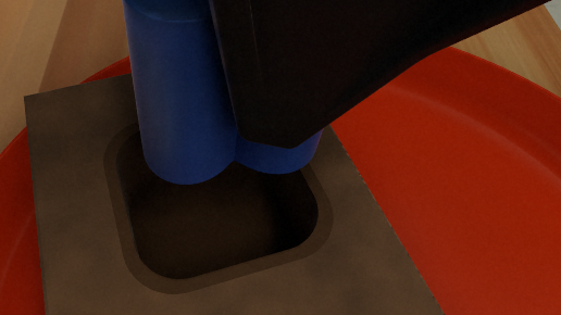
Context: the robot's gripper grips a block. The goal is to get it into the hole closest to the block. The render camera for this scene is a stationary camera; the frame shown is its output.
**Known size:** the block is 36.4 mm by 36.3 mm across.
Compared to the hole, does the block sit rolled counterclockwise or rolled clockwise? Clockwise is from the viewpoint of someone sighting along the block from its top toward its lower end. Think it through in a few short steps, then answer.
Across its lower end, its midline runs from (139, 119) to (303, 102)
Matched to the hole, that would run from (141, 128) to (299, 93)
So it's rolled about 9° clockwise
Answer: Clockwise
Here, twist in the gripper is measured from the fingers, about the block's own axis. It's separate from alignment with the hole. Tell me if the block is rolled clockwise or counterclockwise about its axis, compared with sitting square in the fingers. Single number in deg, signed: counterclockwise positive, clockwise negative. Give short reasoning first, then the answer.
Across its lower end, its midline runs from (139, 119) to (303, 102)
Square in the fingers, that would run from (140, 125) to (301, 96)
So it's rolled about 6° clockwise
Answer: -6
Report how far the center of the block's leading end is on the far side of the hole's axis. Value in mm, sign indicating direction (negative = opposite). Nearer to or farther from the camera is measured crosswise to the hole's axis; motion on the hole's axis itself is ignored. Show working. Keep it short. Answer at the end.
Lower end at (223, 110), hole at (212, 182)
Gap along the axis ≈ 5.4 mm
Pushed straight in, it lands at (222, 126)
Its miss has a component of 56.2 px to the far side
Scale that way ≈ 3.69 px/mm
Offset = 56.2 / 3.69 = 15.2 mm
Answer: 15.2
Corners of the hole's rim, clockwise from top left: (109, 137), (264, 100), (334, 235), (144, 291)
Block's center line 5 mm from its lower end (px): (224, 95)
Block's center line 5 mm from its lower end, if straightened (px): (223, 94)
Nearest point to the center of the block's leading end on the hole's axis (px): (212, 167)
